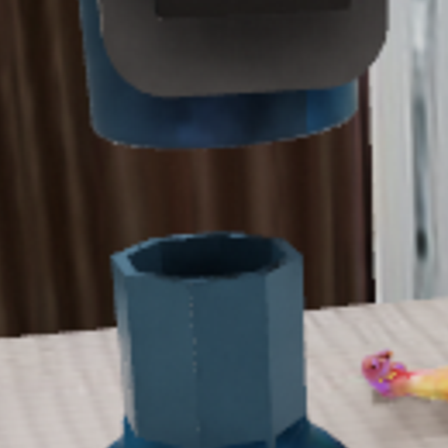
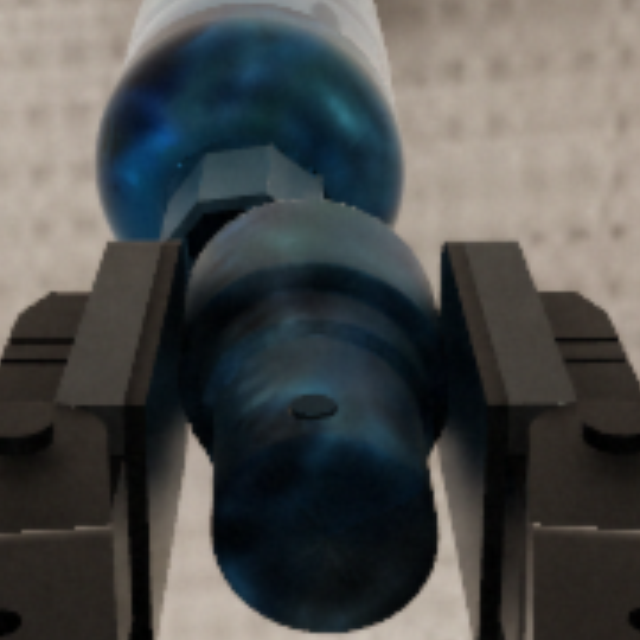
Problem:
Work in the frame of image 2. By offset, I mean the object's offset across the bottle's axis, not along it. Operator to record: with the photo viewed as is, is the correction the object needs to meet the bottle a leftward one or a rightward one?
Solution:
Leftward
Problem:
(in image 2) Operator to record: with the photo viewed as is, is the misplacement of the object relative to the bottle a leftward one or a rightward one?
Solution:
Rightward
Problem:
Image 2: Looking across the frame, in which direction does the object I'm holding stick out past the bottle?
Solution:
To the right.
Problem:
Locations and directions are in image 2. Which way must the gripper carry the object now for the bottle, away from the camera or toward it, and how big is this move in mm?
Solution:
Away from the camera, 2.3 mm.
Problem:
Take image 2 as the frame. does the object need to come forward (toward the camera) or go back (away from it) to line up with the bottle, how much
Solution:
back, 2.3 mm
